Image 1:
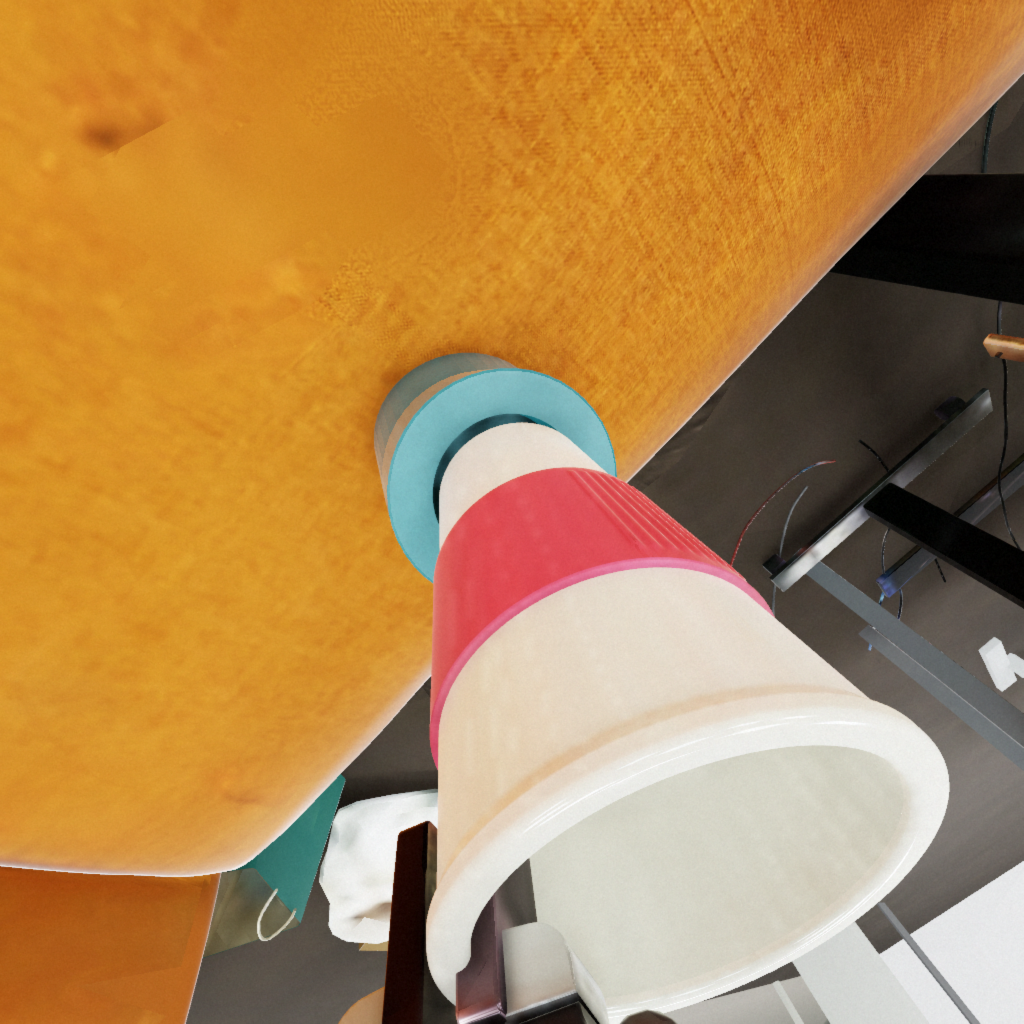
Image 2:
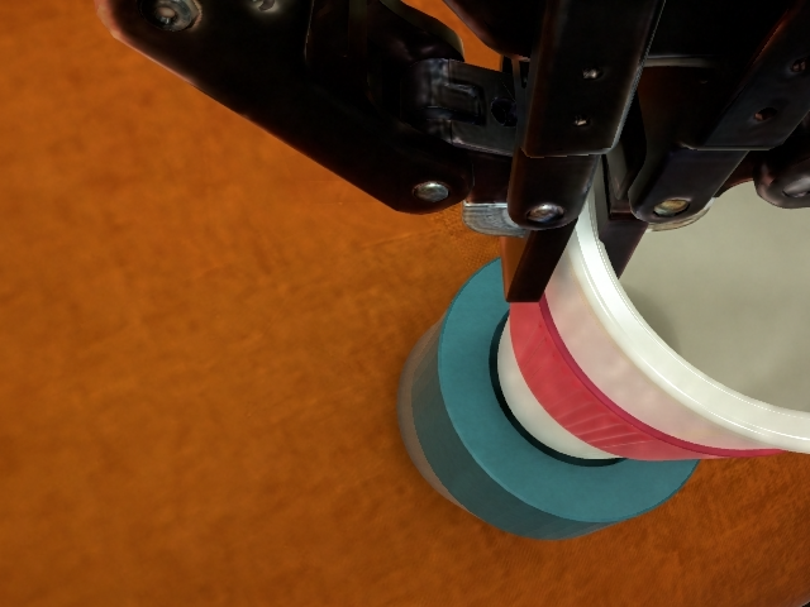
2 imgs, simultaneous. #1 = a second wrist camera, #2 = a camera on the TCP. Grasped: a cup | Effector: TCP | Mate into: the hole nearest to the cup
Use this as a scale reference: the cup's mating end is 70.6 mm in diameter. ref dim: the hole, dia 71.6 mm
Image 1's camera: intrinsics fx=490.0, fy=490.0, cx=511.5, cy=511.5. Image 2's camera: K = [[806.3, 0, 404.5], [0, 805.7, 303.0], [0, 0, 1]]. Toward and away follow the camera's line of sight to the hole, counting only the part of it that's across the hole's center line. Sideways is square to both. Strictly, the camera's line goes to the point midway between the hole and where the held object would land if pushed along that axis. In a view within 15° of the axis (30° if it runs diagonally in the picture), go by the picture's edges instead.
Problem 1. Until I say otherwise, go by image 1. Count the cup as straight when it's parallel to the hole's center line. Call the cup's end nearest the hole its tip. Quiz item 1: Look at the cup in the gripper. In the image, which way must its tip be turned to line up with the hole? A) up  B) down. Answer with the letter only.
B
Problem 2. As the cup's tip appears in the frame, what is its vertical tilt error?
Tip tilted up
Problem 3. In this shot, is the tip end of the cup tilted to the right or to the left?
It's tilted to the right.
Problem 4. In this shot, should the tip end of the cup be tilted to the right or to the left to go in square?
It should be tilted to the left.
